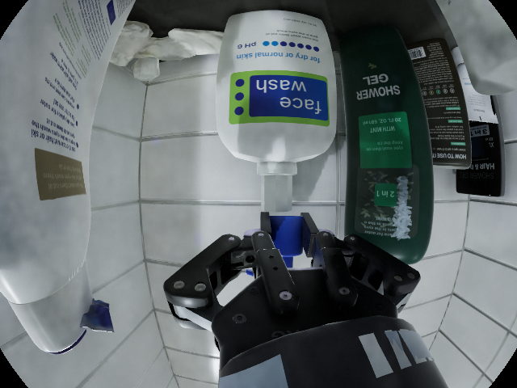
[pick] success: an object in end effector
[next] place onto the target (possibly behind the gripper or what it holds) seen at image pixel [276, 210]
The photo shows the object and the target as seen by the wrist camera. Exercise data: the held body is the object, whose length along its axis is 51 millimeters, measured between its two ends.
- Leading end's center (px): (285, 216)
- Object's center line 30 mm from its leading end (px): (284, 252)
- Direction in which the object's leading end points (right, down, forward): [0.02, -0.99, 0.12]
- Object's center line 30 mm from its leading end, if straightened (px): (284, 251)
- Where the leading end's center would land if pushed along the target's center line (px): (285, 210)

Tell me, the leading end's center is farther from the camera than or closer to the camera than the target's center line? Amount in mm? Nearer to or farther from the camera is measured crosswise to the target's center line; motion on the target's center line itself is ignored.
Can't tell exactly from this view: somewhere between 10 mm closer and 17 mm farther. I'd look again from closer, or from another side.

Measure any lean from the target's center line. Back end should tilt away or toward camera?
away

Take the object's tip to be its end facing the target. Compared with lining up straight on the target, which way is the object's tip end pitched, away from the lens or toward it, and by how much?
Away from the lens, 10°
